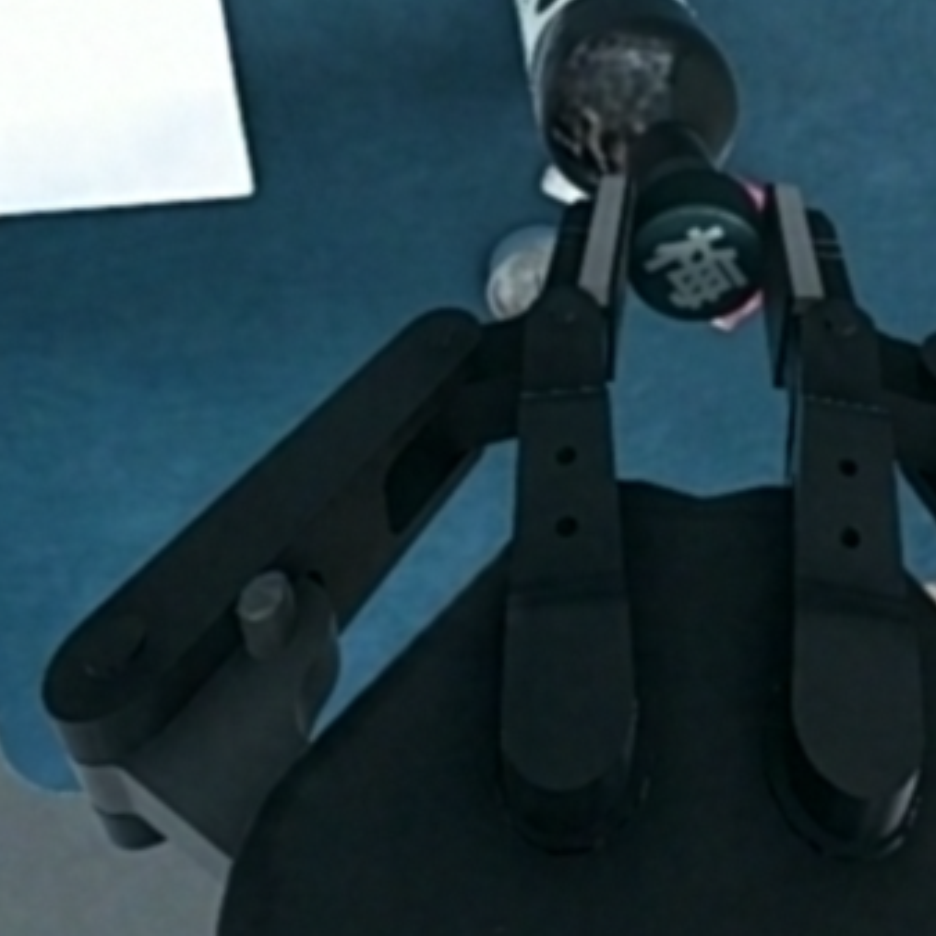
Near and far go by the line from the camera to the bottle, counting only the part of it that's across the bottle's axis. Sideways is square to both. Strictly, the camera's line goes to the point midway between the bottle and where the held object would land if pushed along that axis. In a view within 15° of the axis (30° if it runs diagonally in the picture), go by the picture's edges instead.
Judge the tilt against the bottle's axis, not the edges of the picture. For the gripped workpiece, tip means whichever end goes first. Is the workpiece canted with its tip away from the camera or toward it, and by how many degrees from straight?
Tip away from the camera, 6°
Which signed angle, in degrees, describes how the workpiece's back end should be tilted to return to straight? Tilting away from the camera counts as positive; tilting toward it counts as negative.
+6°
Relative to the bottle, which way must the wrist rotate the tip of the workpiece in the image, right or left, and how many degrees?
Left, 14 degrees
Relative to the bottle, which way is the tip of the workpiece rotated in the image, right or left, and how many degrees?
Right, 14 degrees
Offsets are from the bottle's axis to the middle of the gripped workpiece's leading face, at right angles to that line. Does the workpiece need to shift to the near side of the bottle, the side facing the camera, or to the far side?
far
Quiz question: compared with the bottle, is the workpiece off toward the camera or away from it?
Toward it
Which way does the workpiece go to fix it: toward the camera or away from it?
Away from the camera, 11 mm.
